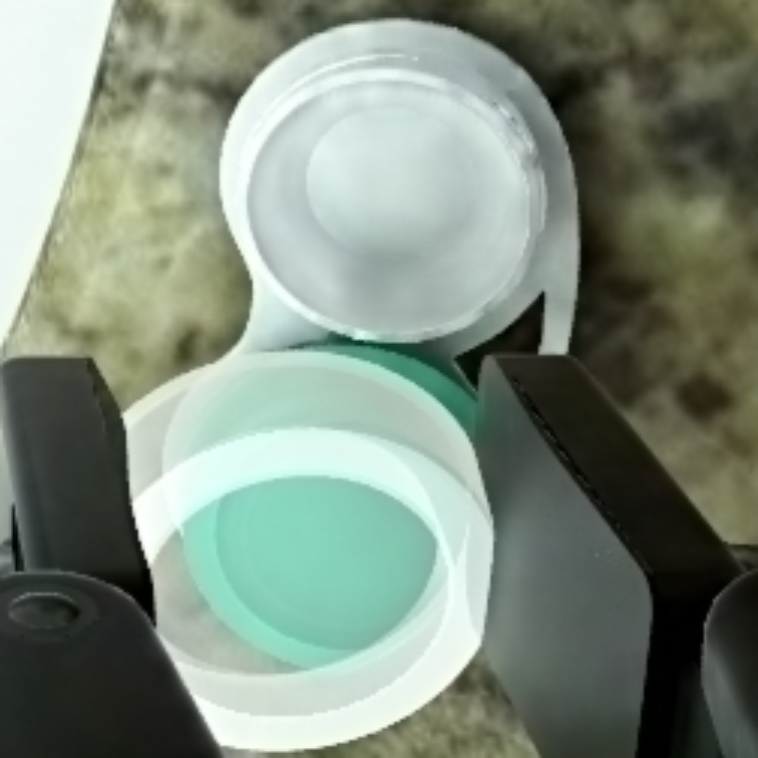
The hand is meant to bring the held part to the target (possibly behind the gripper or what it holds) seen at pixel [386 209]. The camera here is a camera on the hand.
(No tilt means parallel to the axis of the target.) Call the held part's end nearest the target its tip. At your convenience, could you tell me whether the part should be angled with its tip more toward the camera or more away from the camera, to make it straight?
Away
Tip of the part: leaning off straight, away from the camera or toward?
Toward
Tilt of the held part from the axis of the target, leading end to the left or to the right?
left
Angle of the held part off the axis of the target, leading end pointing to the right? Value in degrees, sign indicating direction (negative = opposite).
-16.8
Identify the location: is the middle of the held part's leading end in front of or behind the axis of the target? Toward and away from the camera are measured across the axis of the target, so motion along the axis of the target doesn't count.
behind
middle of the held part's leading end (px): (273, 524)
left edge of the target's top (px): (235, 180)
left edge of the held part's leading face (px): (65, 513)
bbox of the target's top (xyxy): [234, 68, 541, 344]
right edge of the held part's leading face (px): (481, 535)
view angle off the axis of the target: 22.9°
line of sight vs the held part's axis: 38.8°
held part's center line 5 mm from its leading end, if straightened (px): (266, 558)
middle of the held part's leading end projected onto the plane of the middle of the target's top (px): (323, 292)
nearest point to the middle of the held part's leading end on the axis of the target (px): (348, 428)
